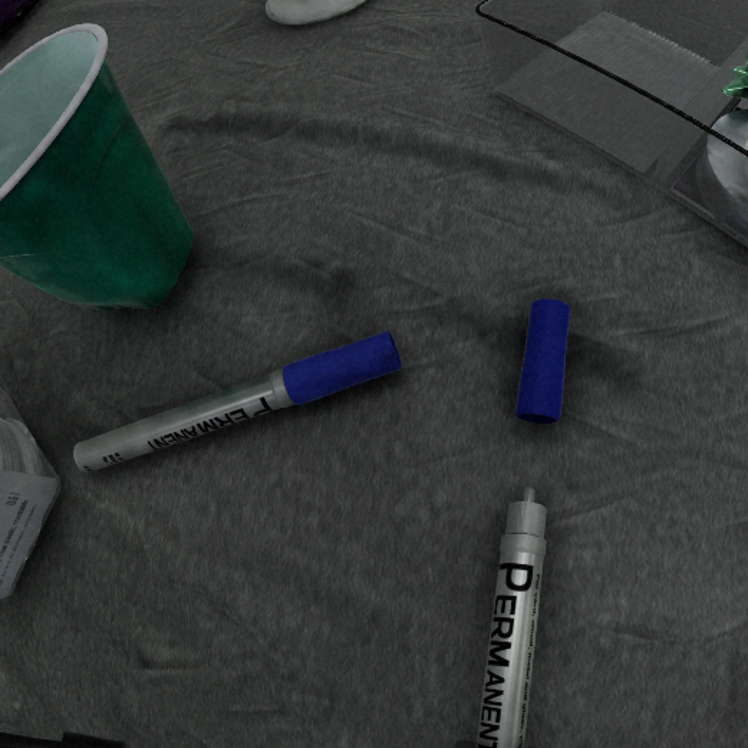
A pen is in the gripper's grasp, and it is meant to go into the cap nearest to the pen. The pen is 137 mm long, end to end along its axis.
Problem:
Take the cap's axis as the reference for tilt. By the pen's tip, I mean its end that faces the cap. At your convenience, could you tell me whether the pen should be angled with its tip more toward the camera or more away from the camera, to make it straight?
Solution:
Toward
